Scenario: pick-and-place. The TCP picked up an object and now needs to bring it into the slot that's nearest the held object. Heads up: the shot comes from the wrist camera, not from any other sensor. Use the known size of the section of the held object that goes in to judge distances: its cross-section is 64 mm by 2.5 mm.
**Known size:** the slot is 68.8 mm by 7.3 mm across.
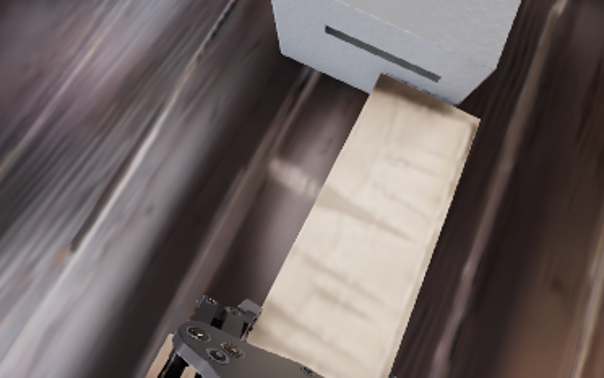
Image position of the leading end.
(429,96)
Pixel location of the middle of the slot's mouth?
(382,54)
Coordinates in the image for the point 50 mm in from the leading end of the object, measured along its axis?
(398,169)
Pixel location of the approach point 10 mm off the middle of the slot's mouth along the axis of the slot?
(374,69)
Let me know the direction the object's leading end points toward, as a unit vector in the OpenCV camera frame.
[0.42, -0.83, 0.36]
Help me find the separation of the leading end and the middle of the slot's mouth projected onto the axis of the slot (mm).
2.2 mm
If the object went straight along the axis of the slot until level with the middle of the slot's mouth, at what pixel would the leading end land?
(431,93)
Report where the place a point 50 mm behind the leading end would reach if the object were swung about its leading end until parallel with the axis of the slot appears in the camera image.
(398,172)
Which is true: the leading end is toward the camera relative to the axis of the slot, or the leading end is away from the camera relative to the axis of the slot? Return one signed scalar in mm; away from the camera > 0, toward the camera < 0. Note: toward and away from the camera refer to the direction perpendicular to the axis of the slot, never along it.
19.2
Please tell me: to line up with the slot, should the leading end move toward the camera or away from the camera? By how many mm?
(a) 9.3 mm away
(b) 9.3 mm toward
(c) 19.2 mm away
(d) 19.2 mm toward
d
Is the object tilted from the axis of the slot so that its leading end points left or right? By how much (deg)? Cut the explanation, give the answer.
right, 1.0°
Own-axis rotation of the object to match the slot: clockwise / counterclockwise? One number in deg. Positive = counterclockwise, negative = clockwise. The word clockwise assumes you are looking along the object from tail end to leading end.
-0.1
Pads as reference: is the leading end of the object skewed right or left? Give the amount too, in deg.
left, 0.5°
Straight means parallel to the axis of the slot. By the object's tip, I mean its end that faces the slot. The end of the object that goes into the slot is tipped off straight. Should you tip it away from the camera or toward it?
toward
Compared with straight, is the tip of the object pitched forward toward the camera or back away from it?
The tip is pitched back away from the camera.
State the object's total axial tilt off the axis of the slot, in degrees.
6.0°
